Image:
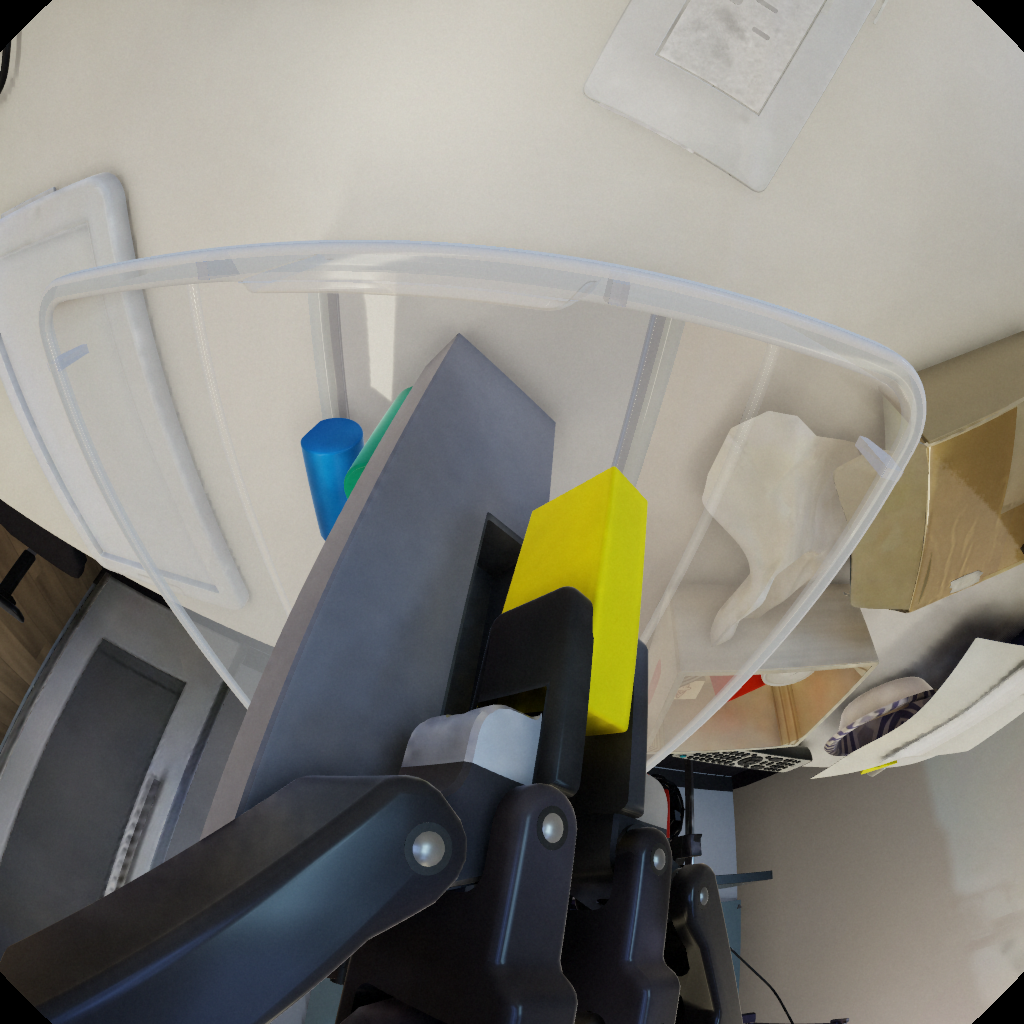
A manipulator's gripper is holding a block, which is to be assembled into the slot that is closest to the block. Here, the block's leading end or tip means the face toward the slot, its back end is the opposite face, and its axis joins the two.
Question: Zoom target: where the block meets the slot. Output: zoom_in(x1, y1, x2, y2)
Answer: zoom_in(320, 420, 750, 850)
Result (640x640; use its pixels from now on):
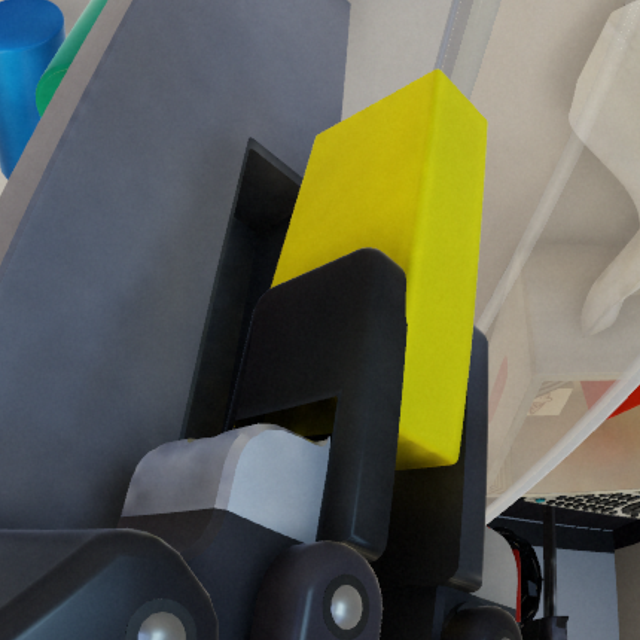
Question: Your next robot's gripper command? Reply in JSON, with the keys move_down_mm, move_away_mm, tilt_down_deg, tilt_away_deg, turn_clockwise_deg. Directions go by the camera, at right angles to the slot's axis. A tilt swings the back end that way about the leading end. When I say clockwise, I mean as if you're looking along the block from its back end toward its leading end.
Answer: {"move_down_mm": -0.4, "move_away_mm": -2.7, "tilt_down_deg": -5, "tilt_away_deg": 6, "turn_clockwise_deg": -2}
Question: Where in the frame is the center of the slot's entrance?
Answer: [261, 309]
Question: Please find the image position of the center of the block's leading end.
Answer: [306, 291]
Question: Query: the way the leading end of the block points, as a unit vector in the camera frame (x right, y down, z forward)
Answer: [-0.67, 0.38, 0.64]
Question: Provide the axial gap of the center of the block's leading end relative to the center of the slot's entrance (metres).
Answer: 0.0081 m
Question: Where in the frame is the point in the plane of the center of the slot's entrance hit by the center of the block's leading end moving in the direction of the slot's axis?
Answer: [271, 307]
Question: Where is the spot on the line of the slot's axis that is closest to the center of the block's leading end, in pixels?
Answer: [296, 293]
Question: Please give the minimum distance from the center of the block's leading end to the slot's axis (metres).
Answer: 0.0027 m
